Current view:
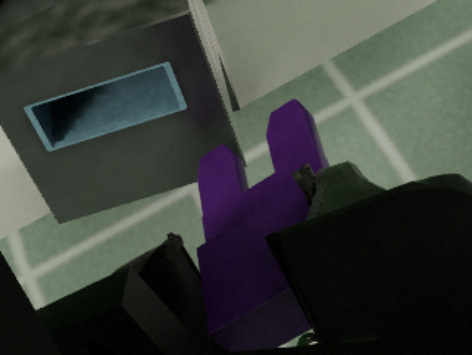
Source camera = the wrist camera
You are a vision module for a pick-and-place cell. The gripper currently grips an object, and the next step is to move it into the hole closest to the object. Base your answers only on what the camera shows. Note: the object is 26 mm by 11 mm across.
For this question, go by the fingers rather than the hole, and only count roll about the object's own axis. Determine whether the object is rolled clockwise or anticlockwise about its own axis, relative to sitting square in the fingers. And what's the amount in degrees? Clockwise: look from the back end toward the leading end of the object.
8 degrees anticlockwise
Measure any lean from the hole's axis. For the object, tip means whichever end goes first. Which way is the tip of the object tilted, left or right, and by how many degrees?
Right, 2 degrees
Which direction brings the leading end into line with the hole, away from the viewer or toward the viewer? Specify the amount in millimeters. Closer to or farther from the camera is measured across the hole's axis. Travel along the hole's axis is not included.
9.8 mm toward
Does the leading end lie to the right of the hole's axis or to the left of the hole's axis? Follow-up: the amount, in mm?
26.6 mm right
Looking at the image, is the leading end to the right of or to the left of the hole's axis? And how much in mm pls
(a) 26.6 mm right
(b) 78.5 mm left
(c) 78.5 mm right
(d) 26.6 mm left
a
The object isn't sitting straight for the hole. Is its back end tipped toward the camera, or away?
Toward
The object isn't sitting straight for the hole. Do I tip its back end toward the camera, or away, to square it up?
Away
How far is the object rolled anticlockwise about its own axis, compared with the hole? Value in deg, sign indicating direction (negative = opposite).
20
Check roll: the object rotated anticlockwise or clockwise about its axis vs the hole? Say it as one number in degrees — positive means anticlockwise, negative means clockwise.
20
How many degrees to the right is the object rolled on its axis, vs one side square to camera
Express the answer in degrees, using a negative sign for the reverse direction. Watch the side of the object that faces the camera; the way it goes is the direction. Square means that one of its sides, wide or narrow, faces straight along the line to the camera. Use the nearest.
-25
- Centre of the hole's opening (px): (106, 107)
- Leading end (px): (250, 132)
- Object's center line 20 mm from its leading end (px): (266, 201)
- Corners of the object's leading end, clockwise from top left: (196, 157), (295, 94), (306, 106), (208, 168)
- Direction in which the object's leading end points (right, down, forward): [-0.11, -0.62, 0.77]
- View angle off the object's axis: 40 degrees
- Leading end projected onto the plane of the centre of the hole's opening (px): (246, 118)
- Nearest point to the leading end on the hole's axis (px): (108, 122)
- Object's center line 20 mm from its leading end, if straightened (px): (270, 206)
